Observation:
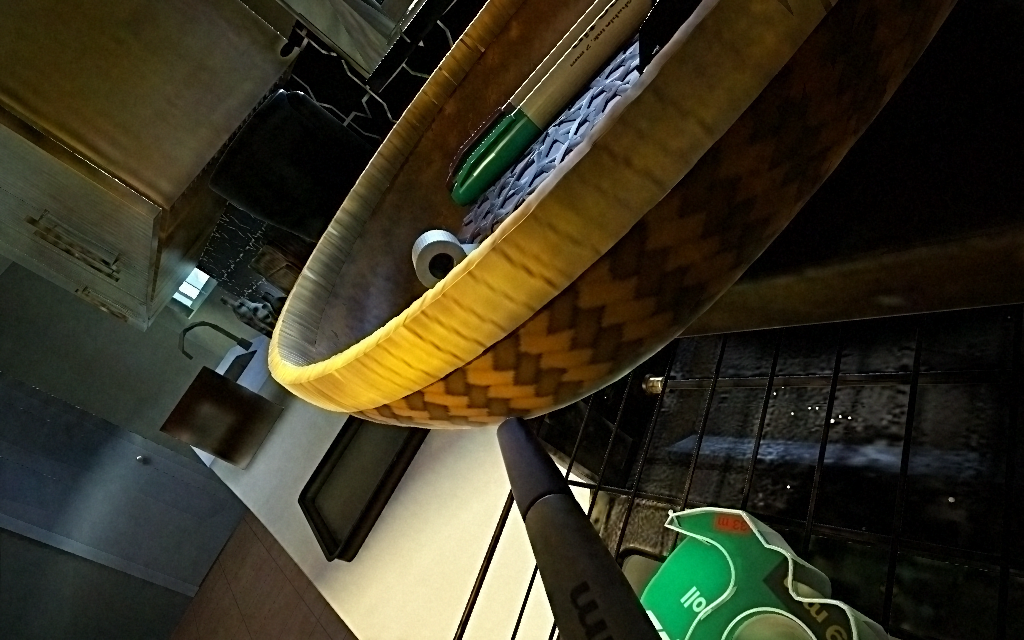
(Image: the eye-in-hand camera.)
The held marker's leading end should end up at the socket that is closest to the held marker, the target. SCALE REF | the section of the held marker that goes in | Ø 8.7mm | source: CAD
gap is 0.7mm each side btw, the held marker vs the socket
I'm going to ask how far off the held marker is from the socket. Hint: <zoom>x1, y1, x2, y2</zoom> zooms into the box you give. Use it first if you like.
<zoom>330, 170, 710, 550</zoom>
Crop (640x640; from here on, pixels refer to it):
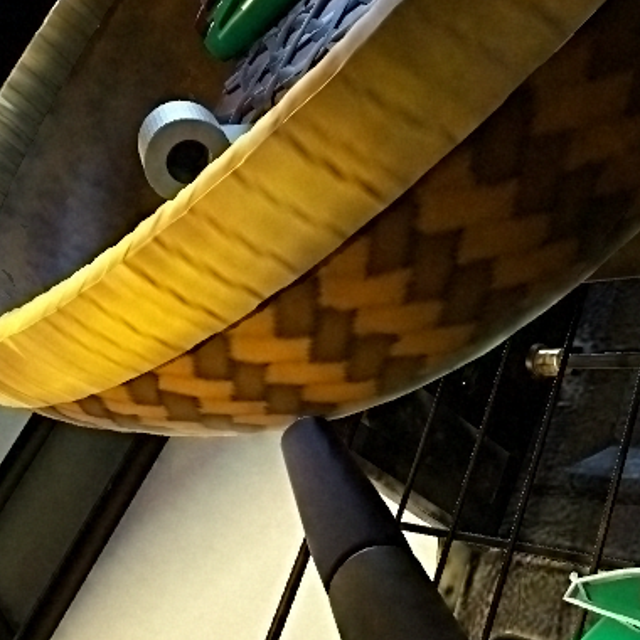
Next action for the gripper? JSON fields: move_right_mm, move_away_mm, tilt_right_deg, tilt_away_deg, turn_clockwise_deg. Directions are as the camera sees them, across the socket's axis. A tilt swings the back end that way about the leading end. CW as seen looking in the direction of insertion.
{"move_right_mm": 0.3, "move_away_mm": -4.0, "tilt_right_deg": -1, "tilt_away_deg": -2, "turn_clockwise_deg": 0}
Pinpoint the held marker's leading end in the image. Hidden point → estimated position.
[307, 439]
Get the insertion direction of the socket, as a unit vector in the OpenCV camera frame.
[-0.23, -0.36, 0.90]
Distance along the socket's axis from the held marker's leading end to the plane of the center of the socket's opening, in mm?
106.2 mm
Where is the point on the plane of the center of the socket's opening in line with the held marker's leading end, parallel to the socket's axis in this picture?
[194, 178]
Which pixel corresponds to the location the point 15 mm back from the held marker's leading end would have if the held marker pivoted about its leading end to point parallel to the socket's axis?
[340, 514]
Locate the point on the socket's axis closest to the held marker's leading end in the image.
[298, 412]
